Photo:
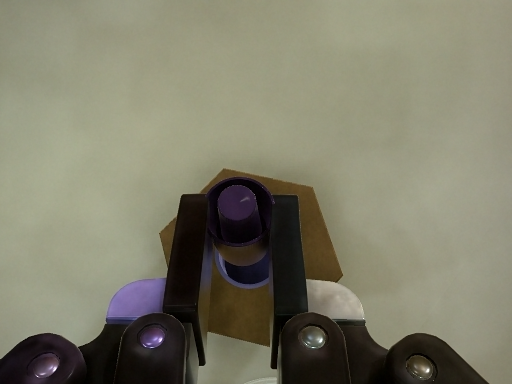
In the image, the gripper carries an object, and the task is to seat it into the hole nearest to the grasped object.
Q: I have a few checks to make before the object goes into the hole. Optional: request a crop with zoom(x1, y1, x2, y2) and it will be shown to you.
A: zoom(180, 200, 320, 340)
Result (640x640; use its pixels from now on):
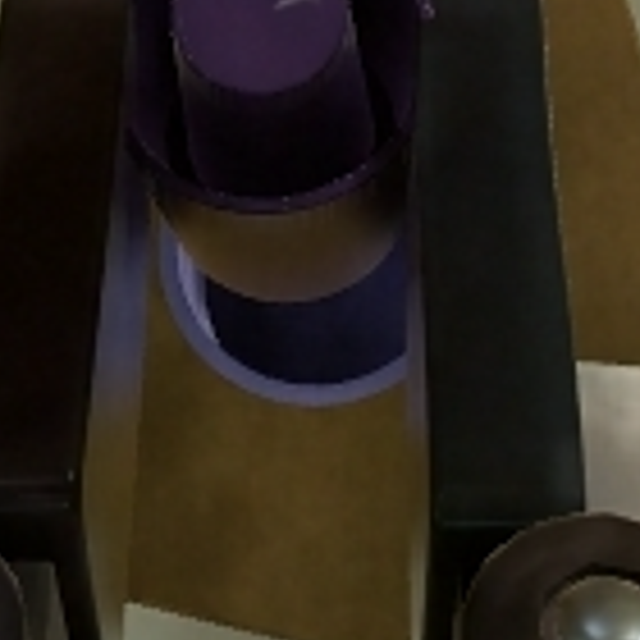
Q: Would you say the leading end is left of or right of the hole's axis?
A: Left
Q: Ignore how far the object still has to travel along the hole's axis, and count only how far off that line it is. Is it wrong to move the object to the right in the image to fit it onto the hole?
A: No
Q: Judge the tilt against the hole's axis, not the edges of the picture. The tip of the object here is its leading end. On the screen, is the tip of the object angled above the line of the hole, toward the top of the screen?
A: No
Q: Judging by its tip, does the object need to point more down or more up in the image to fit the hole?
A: up
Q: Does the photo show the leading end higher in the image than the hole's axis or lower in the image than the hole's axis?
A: Higher
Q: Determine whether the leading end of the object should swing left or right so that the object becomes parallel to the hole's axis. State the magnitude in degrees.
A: Right, 1 deg
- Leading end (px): (289, 182)
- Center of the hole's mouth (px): (315, 245)
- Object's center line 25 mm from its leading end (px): (263, 33)
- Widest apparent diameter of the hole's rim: 279 px
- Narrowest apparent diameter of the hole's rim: 274 px
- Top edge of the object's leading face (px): (290, 65)
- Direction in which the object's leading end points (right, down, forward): [0.03, 0.40, 0.92]
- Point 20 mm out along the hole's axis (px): (295, 192)
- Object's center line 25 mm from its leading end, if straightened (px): (254, 94)
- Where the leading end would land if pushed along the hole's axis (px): (304, 222)
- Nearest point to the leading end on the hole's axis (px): (301, 207)
